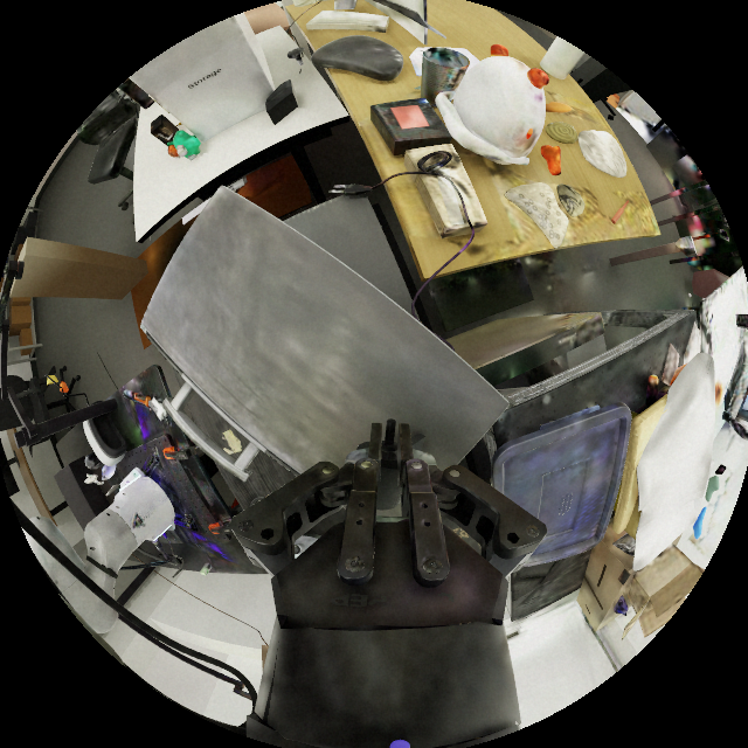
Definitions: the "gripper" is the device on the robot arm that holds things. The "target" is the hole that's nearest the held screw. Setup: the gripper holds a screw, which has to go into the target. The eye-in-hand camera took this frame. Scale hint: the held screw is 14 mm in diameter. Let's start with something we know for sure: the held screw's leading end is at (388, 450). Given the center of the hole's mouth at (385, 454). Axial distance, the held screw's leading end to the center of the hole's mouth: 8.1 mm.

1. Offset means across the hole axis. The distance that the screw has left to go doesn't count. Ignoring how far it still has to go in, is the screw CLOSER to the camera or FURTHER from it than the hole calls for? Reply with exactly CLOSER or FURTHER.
CLOSER

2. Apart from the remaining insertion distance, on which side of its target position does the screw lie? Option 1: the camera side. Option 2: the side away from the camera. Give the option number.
1

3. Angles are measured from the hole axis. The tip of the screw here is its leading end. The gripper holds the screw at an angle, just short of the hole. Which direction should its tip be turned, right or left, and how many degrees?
Left, 9 degrees

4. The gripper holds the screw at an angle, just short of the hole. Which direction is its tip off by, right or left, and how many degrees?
Right, 9 degrees

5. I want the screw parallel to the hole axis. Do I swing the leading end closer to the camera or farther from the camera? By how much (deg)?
2° closer

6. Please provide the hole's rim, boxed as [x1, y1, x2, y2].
[374, 448, 396, 459]

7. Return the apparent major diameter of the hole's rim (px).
23

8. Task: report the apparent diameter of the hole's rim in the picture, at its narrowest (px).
10

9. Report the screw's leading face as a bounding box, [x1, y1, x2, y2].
[379, 446, 396, 454]

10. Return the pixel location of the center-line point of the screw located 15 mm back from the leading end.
(390, 429)

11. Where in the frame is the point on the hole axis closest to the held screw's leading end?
(388, 444)

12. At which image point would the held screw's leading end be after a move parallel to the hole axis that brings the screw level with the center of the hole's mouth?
(385, 461)

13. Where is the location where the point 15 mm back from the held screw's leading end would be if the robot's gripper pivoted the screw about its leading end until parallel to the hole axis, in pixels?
(393, 430)
